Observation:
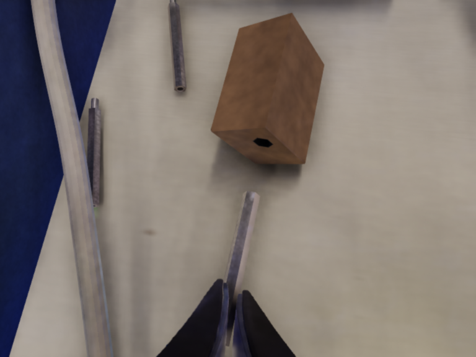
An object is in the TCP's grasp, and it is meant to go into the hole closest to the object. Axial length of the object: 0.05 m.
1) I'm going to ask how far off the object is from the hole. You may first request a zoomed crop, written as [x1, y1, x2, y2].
[180, 110, 390, 320]
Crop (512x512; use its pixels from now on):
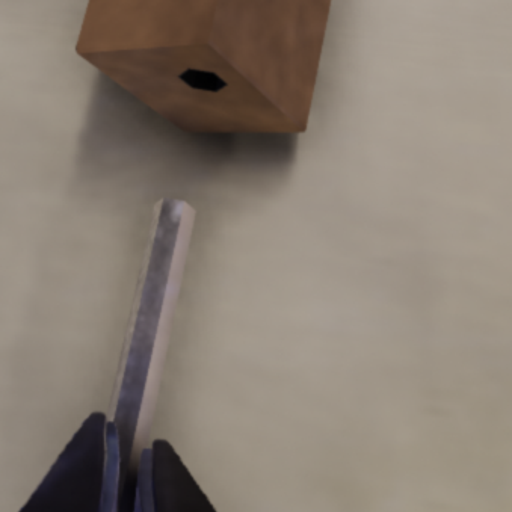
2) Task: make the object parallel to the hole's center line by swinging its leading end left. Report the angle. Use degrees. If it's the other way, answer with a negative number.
-0.7
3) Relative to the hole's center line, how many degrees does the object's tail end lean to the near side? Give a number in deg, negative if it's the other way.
8.2
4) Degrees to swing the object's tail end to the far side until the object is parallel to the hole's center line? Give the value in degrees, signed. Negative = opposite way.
8.2
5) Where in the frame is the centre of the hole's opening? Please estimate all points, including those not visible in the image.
(202, 80)
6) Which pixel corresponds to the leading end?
(175, 207)
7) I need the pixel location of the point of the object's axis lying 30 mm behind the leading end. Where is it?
(124, 440)
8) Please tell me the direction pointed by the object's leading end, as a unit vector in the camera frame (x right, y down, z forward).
[0.21, -0.89, 0.40]
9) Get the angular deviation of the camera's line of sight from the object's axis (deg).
68.6°
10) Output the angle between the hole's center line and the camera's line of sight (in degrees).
68.0°
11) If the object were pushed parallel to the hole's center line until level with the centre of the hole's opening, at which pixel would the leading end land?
(204, 82)
